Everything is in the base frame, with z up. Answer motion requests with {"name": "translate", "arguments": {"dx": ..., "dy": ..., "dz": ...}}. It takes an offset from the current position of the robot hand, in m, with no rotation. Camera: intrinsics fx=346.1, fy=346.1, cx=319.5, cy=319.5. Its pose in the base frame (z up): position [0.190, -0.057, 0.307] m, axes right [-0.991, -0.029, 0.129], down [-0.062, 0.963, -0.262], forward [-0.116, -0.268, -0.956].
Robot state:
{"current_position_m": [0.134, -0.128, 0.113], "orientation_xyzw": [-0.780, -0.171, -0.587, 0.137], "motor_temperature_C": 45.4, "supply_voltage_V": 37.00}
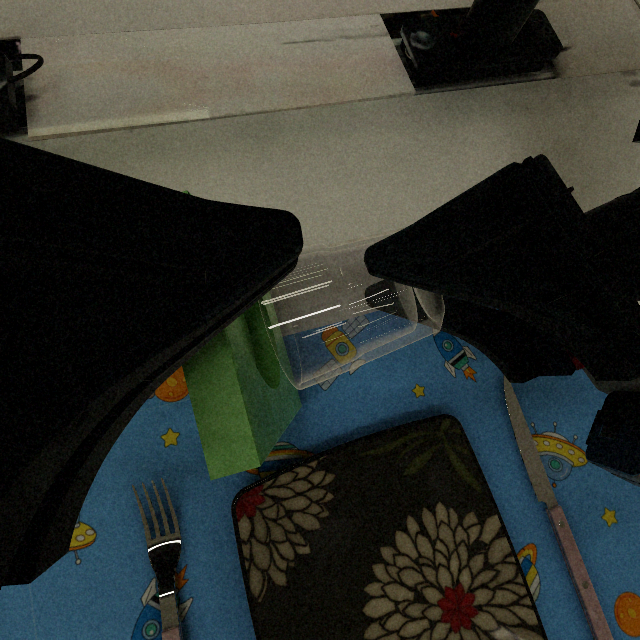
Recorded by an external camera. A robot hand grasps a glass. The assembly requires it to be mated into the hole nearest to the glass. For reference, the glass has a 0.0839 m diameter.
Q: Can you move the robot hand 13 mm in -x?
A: {"name": "translate", "arguments": {"dx": -0.013, "dy": 0.000, "dz": 0.000}}
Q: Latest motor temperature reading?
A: 45.4 C
